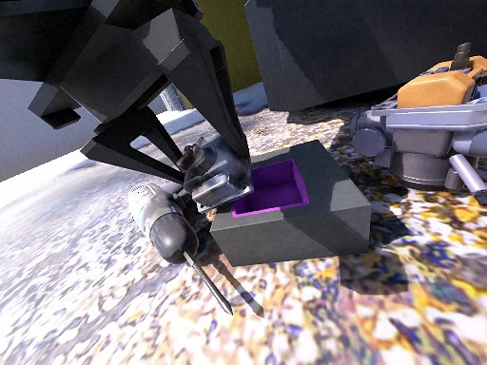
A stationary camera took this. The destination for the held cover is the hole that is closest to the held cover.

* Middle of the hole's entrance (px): (265, 184)
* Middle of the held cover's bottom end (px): (224, 173)
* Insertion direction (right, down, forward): [0.32, 0.81, 0.50]
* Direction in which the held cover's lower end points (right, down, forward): [0.54, 0.47, 0.70]
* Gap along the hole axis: 20 mm
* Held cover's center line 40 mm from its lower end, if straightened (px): (205, 132)
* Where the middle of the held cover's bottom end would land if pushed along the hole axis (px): (232, 190)
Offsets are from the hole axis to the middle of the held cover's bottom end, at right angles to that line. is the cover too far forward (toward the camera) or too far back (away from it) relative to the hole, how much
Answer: too far back, 10 mm
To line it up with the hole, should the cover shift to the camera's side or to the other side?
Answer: the camera's side
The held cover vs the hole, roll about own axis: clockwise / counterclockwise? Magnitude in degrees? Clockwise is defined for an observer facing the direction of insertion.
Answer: 0°
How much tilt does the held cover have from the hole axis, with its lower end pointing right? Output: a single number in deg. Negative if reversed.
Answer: 19
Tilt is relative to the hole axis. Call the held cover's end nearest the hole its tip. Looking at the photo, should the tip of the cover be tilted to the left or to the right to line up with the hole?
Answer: To the left.
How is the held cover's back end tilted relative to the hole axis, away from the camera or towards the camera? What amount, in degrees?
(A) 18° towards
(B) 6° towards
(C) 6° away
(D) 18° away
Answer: A
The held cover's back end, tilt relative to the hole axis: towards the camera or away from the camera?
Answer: Towards
